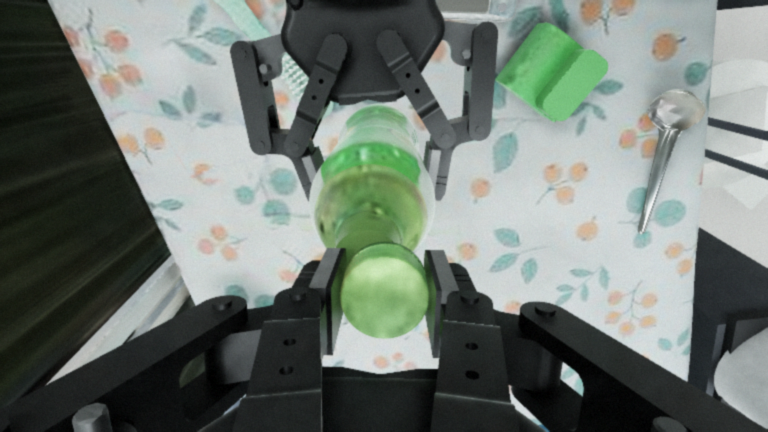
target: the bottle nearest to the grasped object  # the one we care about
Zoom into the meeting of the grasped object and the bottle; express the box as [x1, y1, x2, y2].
[290, 170, 480, 360]
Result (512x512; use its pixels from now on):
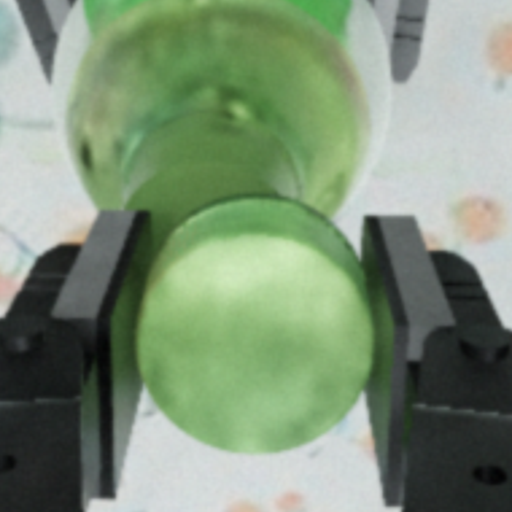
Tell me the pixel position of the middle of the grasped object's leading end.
(256, 298)
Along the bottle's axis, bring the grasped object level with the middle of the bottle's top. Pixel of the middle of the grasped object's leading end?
(256, 281)
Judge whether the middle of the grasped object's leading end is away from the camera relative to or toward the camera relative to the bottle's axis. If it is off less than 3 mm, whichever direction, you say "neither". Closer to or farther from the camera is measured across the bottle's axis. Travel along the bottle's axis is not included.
away
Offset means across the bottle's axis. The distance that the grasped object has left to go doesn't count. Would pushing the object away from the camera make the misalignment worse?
Yes
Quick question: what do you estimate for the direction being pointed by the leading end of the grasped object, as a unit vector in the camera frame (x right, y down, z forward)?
[0.01, -0.21, 0.98]
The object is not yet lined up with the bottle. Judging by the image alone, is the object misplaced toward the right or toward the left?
Toward the right
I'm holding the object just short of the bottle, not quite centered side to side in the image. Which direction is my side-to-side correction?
Leftward.
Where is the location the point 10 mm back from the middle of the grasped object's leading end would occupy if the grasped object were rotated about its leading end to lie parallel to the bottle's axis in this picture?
(255, 339)
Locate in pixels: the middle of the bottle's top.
(206, 243)
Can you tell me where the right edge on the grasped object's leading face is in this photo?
(366, 306)
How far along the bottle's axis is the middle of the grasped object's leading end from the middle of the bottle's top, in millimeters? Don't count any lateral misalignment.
4.5 mm
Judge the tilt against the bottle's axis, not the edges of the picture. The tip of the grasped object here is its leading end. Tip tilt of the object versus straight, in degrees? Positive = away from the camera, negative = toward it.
+10°
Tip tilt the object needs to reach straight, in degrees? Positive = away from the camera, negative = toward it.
-10°
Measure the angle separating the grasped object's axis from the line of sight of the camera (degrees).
21
